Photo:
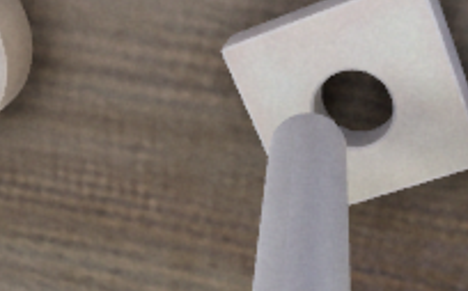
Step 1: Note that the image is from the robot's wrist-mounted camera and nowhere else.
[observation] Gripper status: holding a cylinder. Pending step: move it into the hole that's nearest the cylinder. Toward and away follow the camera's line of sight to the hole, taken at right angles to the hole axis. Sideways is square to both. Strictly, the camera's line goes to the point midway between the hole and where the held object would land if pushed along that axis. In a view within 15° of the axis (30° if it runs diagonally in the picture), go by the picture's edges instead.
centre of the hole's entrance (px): [353, 109]
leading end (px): [308, 148]
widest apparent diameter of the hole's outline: 80 px
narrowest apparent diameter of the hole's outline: 76 px
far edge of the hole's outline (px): [337, 143]
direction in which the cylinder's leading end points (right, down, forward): [0.07, -0.57, 0.82]
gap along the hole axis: 29.0 mm
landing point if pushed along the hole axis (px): [334, 93]
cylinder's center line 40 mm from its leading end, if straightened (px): [260, 247]
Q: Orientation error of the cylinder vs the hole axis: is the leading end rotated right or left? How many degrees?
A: left, 8.7 degrees
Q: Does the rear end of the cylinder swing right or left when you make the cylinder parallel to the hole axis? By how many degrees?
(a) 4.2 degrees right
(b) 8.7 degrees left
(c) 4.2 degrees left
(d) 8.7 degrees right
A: b
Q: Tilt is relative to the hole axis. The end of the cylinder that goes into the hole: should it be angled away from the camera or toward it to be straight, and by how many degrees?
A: Toward the camera, 3.4°
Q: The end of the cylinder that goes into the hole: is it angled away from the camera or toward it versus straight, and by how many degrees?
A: Away from the camera, 3.4°
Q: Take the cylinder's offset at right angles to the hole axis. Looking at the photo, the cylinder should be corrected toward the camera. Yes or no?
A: No
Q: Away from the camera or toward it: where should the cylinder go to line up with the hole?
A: Away from it
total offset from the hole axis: 5.3 mm
